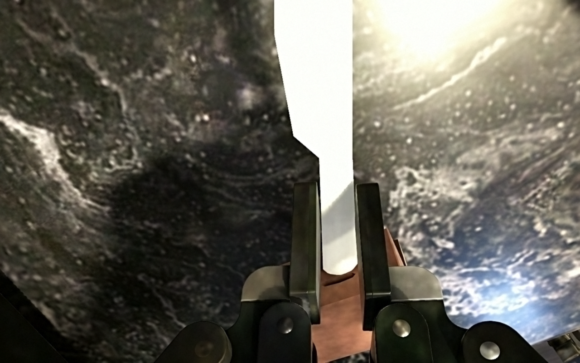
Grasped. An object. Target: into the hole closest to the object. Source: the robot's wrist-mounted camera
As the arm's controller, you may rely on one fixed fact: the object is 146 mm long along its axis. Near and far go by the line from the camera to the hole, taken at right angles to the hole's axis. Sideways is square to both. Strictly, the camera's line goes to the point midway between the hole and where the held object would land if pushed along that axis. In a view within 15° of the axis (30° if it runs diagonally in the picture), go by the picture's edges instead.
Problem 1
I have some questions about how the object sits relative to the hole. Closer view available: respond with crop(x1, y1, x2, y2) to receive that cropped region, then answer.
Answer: crop(240, 190, 390, 340)
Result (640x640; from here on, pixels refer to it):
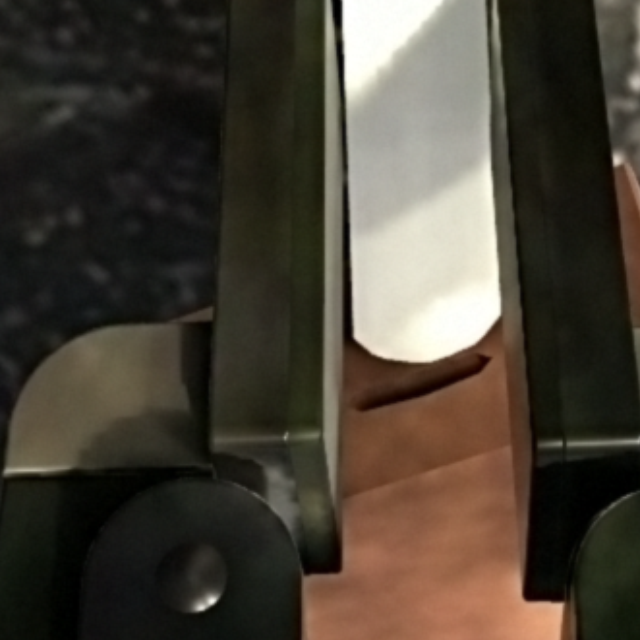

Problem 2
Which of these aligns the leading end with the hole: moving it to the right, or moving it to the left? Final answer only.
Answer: left

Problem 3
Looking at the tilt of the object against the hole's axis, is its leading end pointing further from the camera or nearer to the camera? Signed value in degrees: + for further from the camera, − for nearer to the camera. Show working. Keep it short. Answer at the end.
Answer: Leading end at [430, 353]
30 mm back along its center line: [414, 176]
If it were straight, that would be at [311, 162]
The difference has a component of 57.4 px nearer to the camera
At about 9.59 px/mm, that's 57.4 / 9.59 = 6.0 mm
Its rear end leans asin(6.0 / 30) = 12° that way, so its leading end points further from the camera
Final answer: +12

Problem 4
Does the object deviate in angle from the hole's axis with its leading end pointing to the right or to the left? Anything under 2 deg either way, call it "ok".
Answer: left

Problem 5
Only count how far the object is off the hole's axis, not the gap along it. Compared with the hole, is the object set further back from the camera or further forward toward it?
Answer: Further back

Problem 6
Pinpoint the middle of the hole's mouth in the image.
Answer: [418, 384]

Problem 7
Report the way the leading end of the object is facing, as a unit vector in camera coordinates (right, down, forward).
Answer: [0.13, 0.61, 0.78]

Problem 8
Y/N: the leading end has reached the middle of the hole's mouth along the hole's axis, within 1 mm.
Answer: yes

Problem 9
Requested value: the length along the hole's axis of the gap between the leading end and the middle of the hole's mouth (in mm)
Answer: 0.9

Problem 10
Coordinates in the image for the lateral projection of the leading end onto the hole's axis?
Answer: [415, 379]

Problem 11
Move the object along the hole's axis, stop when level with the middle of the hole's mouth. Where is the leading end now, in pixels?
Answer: [434, 358]
